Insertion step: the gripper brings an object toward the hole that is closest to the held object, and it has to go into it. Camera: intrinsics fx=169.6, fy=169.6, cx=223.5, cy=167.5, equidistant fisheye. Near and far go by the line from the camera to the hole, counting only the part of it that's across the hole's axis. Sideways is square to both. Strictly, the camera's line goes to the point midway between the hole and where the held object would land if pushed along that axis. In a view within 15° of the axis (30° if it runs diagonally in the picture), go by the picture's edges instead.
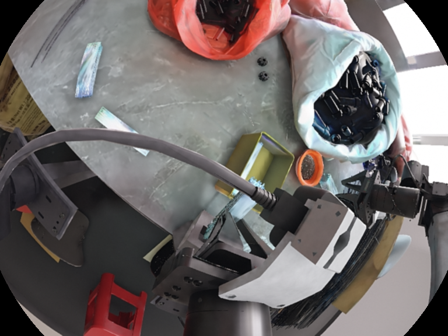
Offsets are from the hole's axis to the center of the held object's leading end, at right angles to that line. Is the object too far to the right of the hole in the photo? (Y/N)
Y
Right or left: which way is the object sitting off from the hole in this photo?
right
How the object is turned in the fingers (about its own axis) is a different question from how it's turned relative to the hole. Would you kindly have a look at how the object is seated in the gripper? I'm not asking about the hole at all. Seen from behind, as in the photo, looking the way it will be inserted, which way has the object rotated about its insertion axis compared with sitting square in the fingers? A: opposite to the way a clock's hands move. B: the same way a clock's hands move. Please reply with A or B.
B
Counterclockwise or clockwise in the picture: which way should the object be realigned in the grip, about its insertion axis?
counterclockwise
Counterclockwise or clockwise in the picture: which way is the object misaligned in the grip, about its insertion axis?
clockwise
